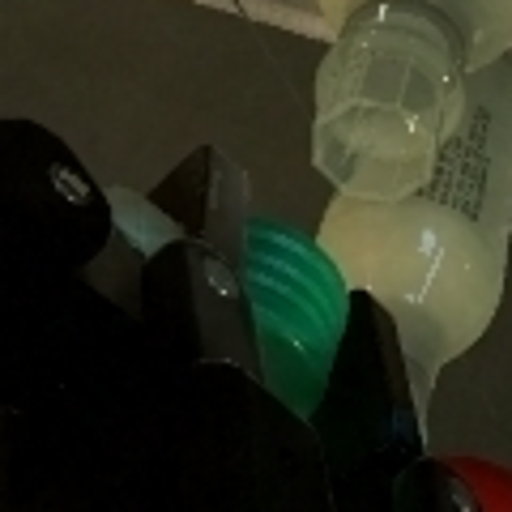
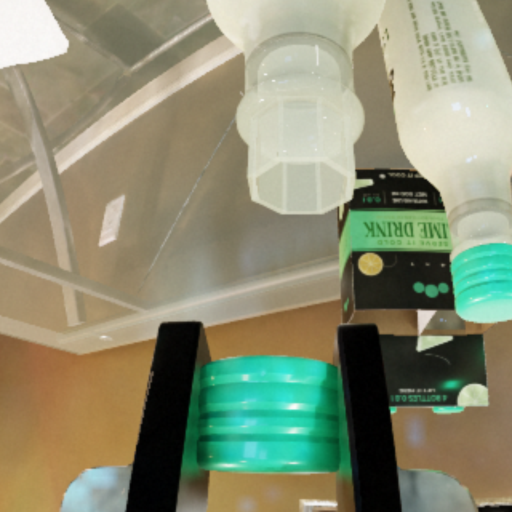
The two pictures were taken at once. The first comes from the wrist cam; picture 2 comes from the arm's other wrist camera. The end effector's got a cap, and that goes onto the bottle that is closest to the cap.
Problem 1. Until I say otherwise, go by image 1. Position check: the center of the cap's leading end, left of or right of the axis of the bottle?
left
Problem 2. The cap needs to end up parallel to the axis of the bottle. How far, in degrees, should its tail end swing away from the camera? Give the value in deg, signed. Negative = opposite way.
0
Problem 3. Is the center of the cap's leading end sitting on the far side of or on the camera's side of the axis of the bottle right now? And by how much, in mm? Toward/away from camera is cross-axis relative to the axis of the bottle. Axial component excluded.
4.9 mm to the far side
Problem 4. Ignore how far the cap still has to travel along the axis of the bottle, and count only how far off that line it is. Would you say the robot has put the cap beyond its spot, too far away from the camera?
Yes
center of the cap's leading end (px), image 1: [258, 286]
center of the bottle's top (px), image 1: [372, 151]
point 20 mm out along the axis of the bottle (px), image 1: [349, 230]
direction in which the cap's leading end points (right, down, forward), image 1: [0.26, -0.62, 0.74]
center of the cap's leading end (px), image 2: [270, 371]
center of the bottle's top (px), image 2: [301, 187]
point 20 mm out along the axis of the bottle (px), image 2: [302, 289]
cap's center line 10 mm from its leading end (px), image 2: [269, 427]
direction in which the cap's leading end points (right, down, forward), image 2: [0.02, -0.96, 0.26]
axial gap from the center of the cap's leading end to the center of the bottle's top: 31.7 mm
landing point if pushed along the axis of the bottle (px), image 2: [273, 213]
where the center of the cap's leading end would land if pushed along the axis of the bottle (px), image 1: [307, 155]
